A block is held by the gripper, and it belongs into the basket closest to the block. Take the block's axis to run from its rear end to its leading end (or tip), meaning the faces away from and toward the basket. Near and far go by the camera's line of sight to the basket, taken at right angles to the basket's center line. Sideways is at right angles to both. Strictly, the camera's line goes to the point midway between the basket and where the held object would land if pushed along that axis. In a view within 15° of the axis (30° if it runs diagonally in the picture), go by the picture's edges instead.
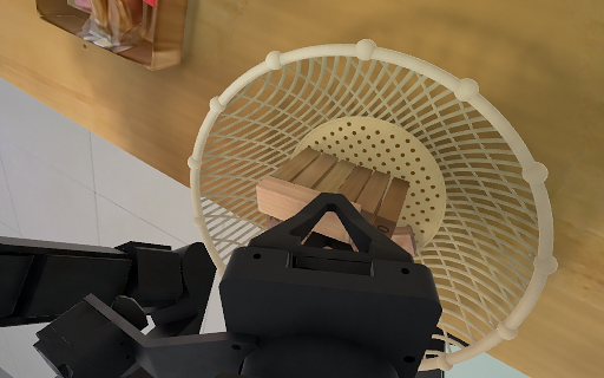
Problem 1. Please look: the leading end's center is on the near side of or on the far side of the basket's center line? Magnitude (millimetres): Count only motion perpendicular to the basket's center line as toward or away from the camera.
Near side, 19.3 mm
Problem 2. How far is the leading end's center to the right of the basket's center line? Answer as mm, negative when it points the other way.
-26.0
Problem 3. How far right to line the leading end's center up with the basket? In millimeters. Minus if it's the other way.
26.0
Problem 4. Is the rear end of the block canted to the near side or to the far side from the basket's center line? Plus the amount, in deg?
Far side, 10°
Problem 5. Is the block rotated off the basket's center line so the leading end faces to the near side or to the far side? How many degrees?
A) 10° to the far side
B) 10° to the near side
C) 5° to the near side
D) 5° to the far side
B
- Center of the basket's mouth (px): (333, 239)
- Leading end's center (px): (311, 202)
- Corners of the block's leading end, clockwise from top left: (267, 174), (361, 204), (357, 231), (269, 200)
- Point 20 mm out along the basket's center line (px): (323, 256)
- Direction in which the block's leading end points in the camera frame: [0.47, -0.52, 0.71]
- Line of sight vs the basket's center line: 38°
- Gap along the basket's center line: 6.3 mm
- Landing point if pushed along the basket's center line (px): (314, 198)
